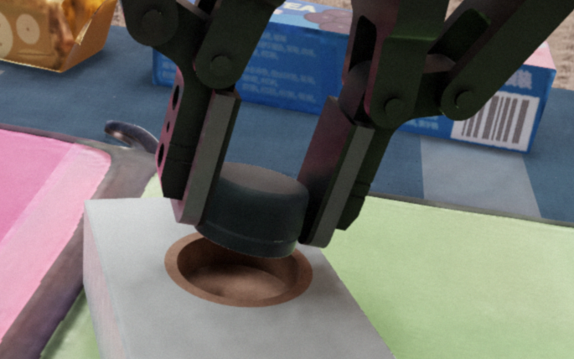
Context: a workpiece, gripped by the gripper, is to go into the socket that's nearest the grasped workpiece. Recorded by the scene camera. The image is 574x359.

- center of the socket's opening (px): (238,264)
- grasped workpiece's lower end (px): (243,237)
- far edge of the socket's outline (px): (242,234)
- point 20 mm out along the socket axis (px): (246,202)
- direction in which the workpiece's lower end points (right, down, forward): [-0.24, 0.92, 0.32]
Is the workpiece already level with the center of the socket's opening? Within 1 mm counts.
no
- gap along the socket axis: 8.6 mm
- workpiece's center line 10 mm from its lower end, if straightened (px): (247,206)
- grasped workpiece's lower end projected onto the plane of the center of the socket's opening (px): (240,264)
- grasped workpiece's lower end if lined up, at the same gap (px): (242,238)
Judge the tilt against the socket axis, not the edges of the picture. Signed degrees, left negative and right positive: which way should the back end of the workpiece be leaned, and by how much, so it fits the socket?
-7°
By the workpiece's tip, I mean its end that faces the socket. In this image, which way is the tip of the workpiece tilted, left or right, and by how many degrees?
Left, 7 degrees
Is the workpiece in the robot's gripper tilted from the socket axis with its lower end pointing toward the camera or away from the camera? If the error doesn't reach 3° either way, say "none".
toward
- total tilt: 13°
